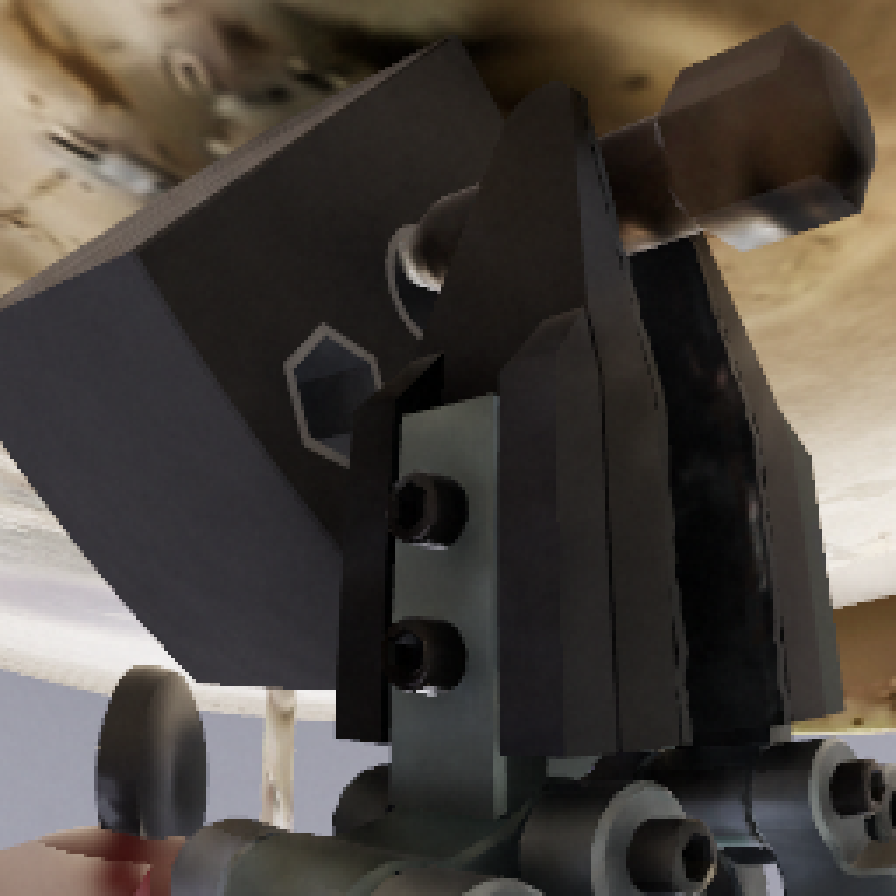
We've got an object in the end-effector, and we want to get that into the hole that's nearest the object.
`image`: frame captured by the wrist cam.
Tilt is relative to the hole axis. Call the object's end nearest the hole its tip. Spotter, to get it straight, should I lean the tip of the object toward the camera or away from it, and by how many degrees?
Toward the camera, 10°
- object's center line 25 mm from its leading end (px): (584, 206)
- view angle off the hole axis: 56 degrees
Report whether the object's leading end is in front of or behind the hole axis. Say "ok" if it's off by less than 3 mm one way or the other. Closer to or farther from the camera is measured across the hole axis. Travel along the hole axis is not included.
in front
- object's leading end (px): (415, 262)
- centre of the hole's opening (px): (431, 287)
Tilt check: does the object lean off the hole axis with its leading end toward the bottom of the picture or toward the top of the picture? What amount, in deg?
2 degrees up
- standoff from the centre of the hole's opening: 2.9 mm
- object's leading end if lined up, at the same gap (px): (449, 280)
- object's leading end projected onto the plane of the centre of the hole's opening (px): (396, 269)
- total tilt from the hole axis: 11 degrees
